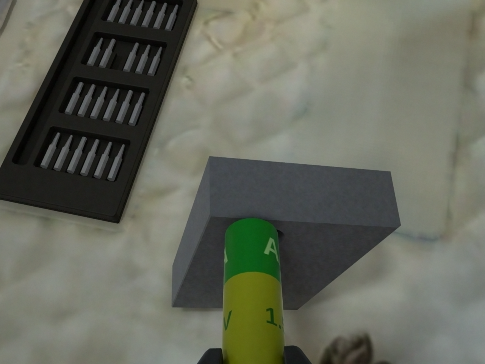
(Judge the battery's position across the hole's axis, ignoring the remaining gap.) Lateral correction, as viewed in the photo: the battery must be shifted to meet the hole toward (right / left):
Right
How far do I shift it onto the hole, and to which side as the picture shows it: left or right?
1 mm to the right
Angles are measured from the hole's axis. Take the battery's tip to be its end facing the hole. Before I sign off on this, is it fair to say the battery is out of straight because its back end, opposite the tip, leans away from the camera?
No
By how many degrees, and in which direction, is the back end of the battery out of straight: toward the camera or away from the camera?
19.1°, toward the camera
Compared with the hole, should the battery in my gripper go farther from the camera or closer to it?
It should go farther from the camera.
